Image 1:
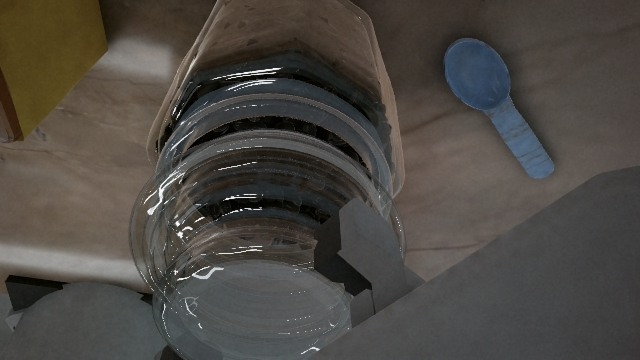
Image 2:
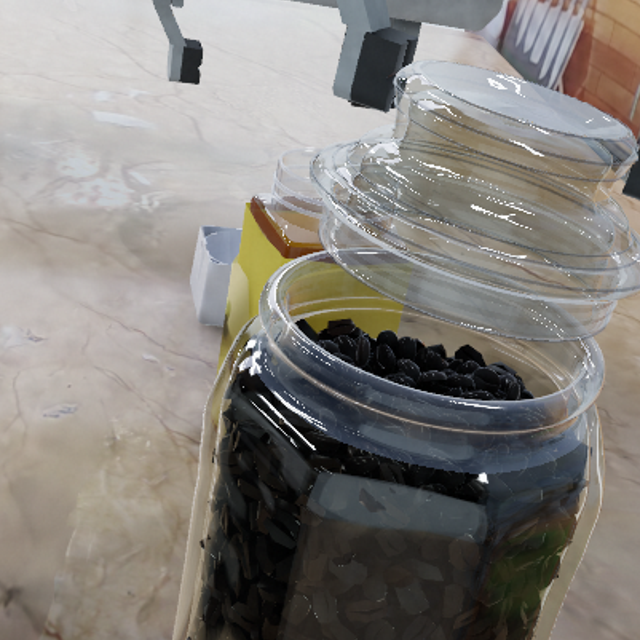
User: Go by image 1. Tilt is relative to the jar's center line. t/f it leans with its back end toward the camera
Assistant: true
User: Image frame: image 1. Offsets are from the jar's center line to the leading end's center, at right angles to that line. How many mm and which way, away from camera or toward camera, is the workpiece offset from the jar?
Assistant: 4 mm toward the camera.
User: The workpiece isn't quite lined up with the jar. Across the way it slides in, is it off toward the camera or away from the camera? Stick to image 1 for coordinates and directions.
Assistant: toward
